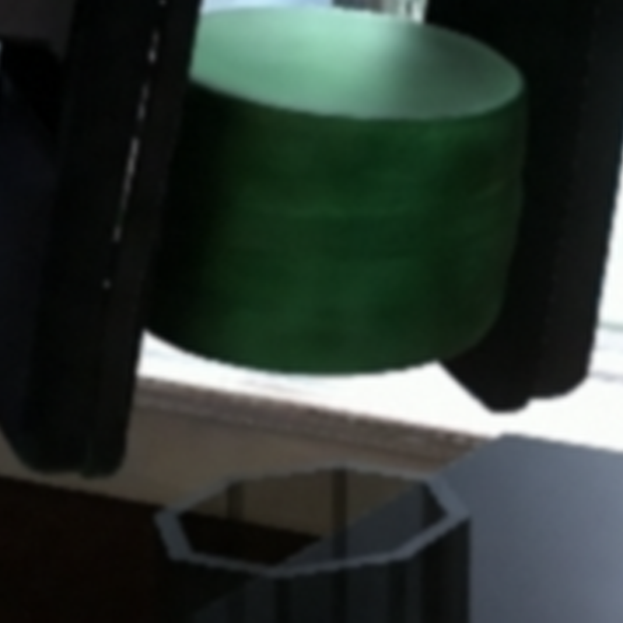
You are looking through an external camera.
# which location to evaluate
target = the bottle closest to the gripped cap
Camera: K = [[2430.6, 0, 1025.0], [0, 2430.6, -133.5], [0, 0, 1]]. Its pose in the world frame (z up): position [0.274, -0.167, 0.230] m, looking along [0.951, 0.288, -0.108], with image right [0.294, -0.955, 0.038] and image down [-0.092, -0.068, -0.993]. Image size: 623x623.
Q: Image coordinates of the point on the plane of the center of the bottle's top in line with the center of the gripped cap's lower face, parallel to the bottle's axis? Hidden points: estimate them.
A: [306, 515]
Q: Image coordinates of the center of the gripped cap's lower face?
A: [307, 302]
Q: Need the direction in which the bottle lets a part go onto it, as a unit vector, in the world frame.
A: [0.00, 0.00, -1.00]
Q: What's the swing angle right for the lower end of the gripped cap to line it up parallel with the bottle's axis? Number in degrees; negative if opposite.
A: 7
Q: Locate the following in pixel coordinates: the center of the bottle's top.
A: [313, 514]
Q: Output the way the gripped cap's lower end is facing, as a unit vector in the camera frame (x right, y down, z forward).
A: [-0.18, 0.96, 0.20]
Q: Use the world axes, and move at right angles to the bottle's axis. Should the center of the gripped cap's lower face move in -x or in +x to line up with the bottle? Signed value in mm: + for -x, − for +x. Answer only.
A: 0
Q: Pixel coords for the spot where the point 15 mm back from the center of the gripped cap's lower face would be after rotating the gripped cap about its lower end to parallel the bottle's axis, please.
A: [308, 85]
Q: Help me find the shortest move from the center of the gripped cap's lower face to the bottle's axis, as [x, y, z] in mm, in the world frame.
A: [0.3, -0.3, 0.0]
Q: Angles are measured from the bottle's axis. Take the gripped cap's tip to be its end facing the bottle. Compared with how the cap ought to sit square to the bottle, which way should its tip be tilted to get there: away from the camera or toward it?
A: Toward it
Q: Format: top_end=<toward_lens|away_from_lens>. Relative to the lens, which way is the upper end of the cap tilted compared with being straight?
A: top_end=toward_lens
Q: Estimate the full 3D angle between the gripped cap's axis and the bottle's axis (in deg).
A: 10 deg
